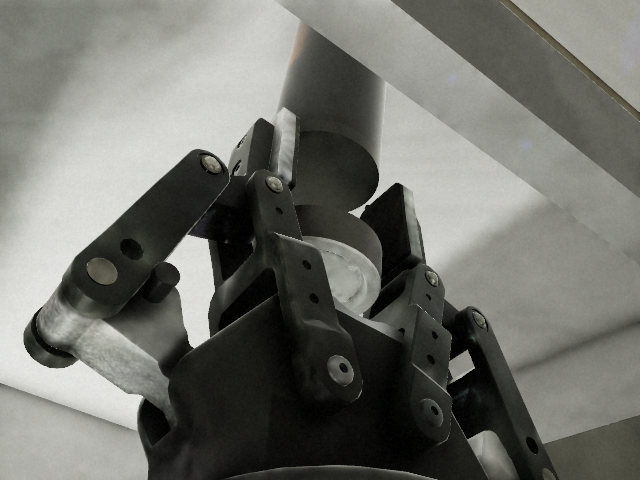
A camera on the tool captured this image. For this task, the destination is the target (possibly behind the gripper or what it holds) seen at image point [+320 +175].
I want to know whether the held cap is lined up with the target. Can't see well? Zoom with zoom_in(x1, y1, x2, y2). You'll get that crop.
zoom_in(190, 80, 440, 330)
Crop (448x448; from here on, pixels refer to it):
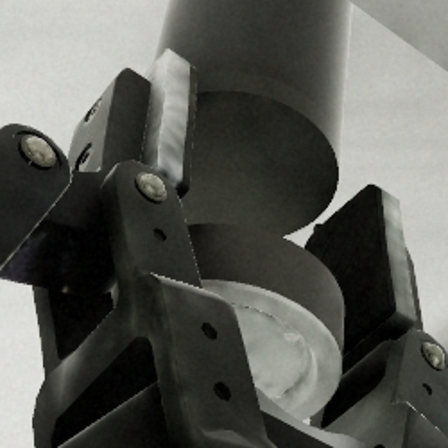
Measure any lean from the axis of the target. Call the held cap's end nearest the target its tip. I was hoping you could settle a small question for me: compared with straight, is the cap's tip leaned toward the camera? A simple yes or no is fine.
No
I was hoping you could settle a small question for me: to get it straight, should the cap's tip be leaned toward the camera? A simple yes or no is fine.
Yes
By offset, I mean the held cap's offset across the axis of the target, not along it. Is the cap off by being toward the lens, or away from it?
Toward the lens, 2.6 mm.
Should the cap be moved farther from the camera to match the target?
Yes
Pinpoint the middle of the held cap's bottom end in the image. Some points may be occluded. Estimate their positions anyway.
[225, 306]
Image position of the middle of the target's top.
[233, 171]
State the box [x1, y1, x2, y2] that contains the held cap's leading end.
[109, 223, 344, 378]
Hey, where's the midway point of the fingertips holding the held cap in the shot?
[253, 153]
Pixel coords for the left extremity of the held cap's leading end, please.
[108, 290]
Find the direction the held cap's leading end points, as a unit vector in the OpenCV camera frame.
[0.09, -0.75, 0.66]
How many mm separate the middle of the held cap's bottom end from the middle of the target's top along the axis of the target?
35.1 mm
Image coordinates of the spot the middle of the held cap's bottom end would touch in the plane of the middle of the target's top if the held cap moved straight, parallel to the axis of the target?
[246, 163]
